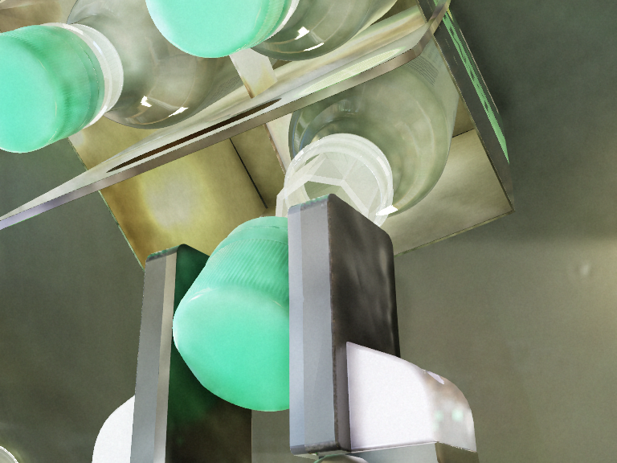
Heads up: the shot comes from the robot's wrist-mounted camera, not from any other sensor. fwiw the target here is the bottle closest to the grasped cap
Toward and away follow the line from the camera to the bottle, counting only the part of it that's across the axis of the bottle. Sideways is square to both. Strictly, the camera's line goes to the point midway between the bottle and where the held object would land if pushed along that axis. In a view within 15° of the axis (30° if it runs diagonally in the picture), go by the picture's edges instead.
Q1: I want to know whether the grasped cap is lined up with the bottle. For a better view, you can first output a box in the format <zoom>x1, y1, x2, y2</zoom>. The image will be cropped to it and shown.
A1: <zoom>130, 100, 400, 370</zoom>
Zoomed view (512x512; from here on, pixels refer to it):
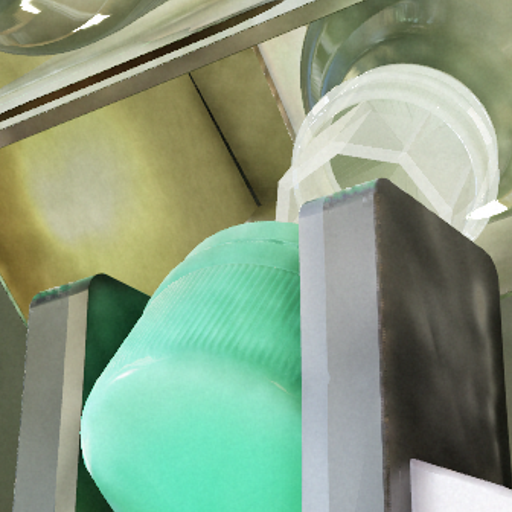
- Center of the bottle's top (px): (359, 229)
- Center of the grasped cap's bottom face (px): (297, 336)
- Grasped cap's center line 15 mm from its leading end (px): (241, 438)
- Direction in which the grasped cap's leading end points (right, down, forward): [0.29, -0.53, 0.80]
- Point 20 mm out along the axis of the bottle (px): (317, 301)
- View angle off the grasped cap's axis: 41°
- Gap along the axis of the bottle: 28 mm
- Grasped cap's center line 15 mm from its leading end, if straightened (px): (252, 412)
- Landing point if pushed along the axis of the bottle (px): (359, 231)
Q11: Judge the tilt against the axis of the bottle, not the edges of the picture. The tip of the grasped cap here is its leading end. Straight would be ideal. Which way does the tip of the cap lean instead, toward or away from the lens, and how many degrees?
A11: Toward the lens, 12°
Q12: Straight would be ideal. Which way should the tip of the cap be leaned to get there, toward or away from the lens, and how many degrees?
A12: Away from the lens, 12°
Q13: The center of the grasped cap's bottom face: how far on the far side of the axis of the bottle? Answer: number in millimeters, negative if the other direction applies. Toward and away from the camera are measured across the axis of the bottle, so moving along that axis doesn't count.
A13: 0
